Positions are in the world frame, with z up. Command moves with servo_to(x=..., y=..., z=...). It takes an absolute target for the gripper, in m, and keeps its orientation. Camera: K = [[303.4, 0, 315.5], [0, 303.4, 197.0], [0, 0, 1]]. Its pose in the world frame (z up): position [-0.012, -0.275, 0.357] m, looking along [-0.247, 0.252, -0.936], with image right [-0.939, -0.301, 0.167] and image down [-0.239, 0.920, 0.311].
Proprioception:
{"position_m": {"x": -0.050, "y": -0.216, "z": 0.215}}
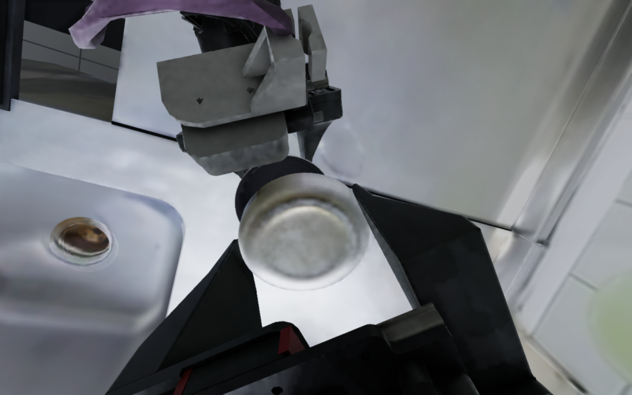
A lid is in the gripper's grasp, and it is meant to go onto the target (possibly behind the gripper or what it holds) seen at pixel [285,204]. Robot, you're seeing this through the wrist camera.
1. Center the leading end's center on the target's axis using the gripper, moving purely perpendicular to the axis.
servo_to(x=-0.043, y=-0.215, z=0.215)
